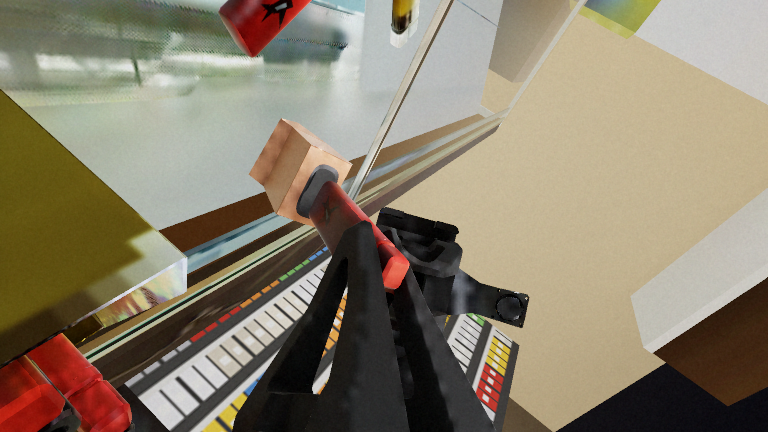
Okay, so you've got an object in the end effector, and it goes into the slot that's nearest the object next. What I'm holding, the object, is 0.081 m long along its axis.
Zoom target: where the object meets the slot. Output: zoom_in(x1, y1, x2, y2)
zoom_in(270, 160, 380, 270)
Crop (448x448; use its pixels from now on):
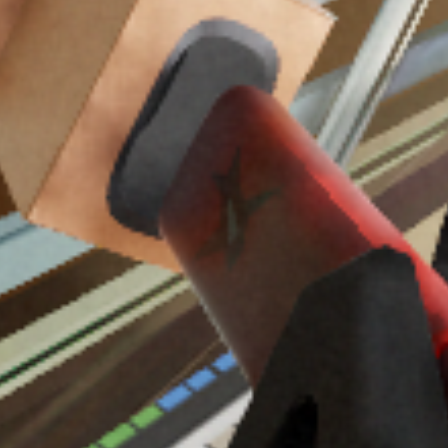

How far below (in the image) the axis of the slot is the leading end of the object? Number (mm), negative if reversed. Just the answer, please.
4

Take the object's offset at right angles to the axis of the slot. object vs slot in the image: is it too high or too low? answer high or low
low

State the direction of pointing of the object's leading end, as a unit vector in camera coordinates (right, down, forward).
[-0.42, -0.42, 0.81]

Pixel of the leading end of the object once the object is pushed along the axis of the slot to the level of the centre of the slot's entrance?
(211, 157)

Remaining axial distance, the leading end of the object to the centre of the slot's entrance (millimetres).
2 mm

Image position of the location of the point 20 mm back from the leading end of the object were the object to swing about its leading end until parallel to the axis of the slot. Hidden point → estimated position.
(264, 226)

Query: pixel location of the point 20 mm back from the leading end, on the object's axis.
(263, 227)

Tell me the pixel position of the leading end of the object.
(216, 163)

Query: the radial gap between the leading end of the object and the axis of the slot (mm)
5
